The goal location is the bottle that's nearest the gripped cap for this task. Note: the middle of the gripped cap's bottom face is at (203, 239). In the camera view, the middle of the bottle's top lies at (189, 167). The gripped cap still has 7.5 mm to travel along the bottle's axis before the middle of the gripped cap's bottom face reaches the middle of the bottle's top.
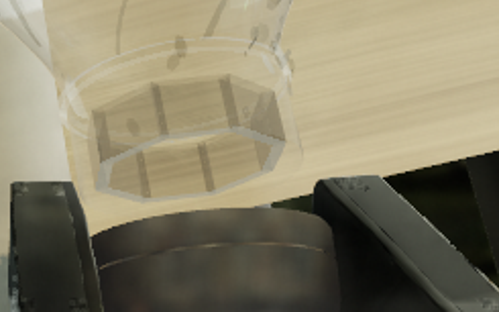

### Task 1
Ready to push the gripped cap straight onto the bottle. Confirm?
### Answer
No. Swing the gripped cap's back end 4.4° right and 4.8° towards the camera, pivoting on its leading end. Then push it straight on.
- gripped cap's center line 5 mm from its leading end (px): (209, 287)
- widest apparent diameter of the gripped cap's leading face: 254 px
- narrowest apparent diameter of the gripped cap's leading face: 57 px
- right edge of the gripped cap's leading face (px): (331, 226)
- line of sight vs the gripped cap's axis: 77.4°
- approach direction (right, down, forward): [-0.12, -0.85, 0.51]
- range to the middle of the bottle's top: 16.8 cm
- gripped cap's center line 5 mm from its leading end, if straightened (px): (212, 285)
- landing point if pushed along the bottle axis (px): (189, 172)
